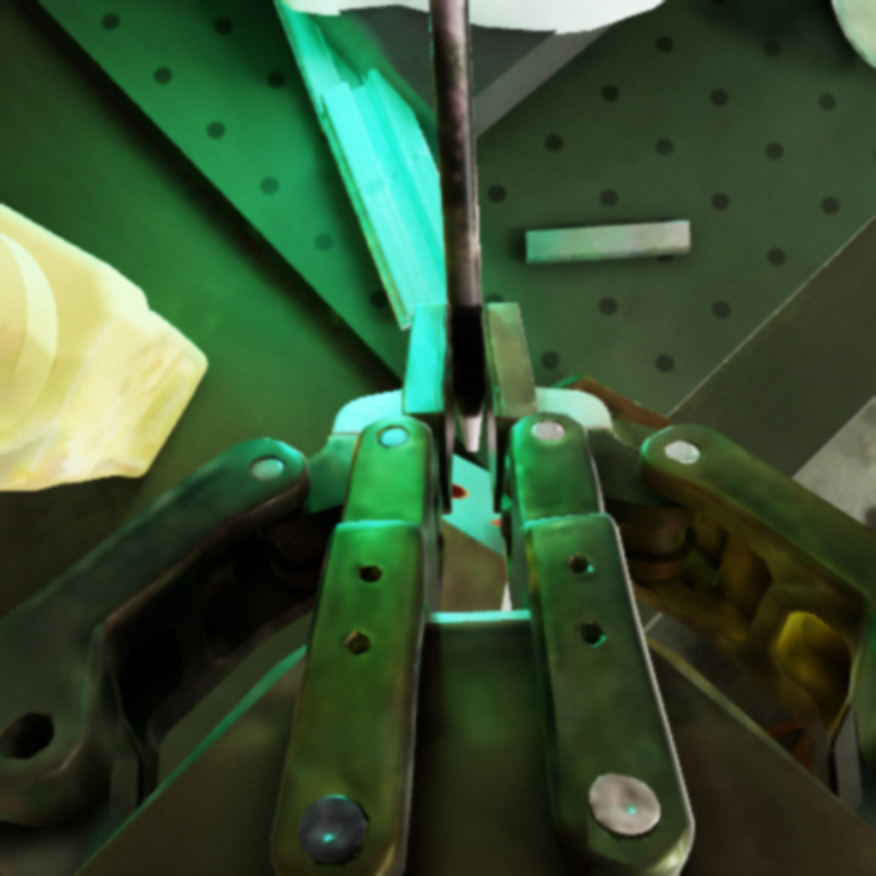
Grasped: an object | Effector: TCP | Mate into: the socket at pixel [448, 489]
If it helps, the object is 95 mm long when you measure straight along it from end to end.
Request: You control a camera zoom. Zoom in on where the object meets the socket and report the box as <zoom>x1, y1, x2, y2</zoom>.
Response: <zoom>360, 310, 620, 570</zoom>
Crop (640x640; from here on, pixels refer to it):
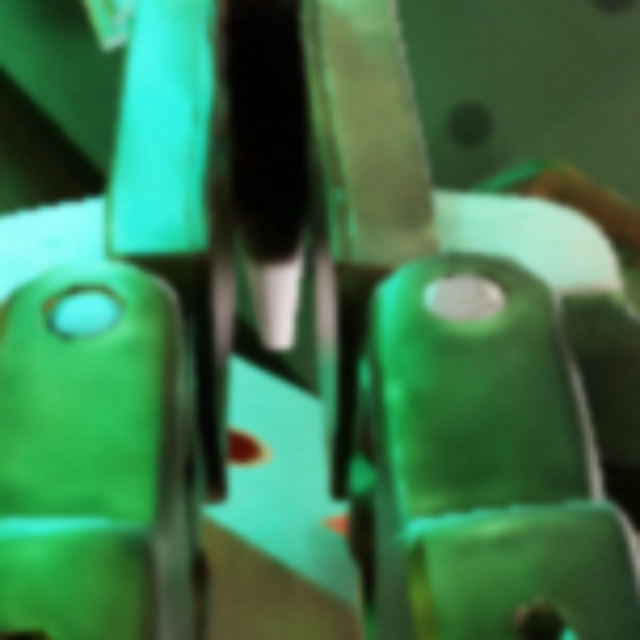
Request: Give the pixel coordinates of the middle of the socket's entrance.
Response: [219, 443]
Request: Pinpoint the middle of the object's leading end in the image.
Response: [276, 346]
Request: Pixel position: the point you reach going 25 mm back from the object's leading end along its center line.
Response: [262, 65]
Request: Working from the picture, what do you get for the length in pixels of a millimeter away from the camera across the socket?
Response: 4.2
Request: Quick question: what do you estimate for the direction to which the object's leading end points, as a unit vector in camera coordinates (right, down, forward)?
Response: [0.06, 0.91, 0.40]
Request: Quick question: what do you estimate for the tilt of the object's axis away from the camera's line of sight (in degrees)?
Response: 65°
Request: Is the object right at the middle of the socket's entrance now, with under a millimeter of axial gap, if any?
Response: No
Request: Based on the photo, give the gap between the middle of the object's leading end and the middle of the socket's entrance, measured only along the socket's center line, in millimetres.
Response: 12.8 mm
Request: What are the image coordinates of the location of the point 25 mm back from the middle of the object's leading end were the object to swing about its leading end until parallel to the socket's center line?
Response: [324, 62]
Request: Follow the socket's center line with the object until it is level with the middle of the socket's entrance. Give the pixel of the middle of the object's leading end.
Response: [254, 481]
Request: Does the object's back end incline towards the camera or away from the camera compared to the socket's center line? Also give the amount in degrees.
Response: Towards, 5°
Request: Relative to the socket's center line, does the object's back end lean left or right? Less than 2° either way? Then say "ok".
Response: Left
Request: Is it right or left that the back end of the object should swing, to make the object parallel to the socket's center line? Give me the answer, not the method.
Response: Right
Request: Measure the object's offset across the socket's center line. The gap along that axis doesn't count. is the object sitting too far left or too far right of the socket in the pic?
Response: too far right
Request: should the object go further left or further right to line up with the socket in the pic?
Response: further left
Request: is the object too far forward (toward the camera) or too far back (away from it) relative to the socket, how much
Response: too far forward, 7.3 mm
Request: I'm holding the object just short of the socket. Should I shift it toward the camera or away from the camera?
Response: I should shift it away from the camera.
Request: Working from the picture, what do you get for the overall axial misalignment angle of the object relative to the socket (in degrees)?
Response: 13°
